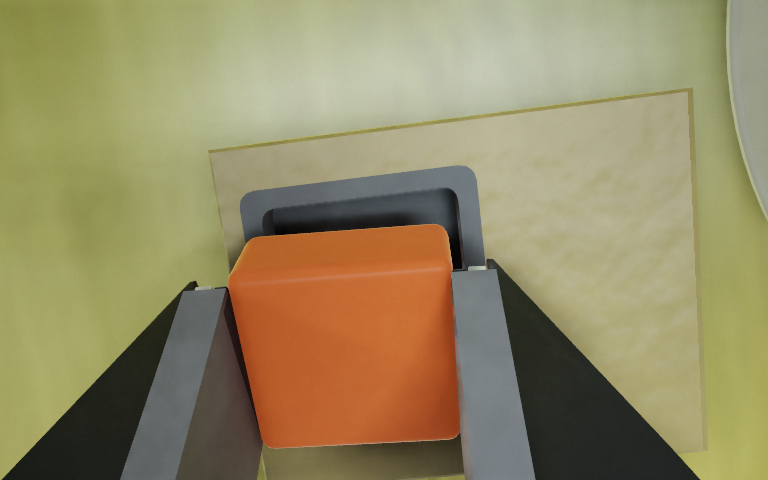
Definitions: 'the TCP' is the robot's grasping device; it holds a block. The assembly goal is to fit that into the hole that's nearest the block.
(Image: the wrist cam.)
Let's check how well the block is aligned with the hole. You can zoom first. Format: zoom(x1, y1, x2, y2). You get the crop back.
zoom(130, 80, 510, 460)
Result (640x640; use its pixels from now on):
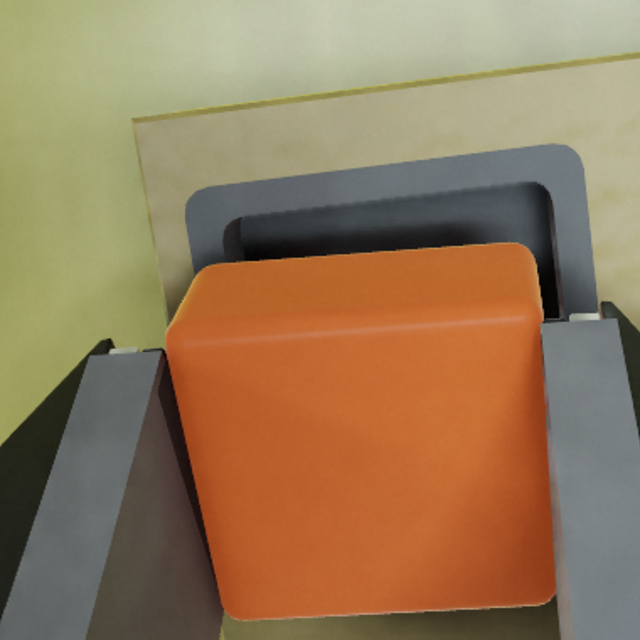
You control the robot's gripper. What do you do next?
Swing the block's tail end 3° left and 14° to the near side, pivoting on its leading end. Twist it 2° counterclockwise, as seen from its tail end. Shift the block 1.6 mm right and 1.7 mm to the near side. Then push it straight in.
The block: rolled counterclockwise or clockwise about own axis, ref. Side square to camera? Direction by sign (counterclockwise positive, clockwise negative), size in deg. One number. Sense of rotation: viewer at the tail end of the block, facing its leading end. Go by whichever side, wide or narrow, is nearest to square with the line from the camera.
+13
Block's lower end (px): [381, 392]
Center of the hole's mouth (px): [405, 360]
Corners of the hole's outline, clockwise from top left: [218, 219], [550, 178], [584, 496], [269, 529]
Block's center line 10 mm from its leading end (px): [373, 451]
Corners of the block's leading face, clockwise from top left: [196, 259], [532, 234], [548, 513], [250, 530]
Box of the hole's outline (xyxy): [218, 178, 584, 529]
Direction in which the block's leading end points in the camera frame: [0.03, -0.42, 0.91]
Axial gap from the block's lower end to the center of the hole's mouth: 7.4 mm
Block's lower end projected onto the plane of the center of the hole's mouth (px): [386, 371]
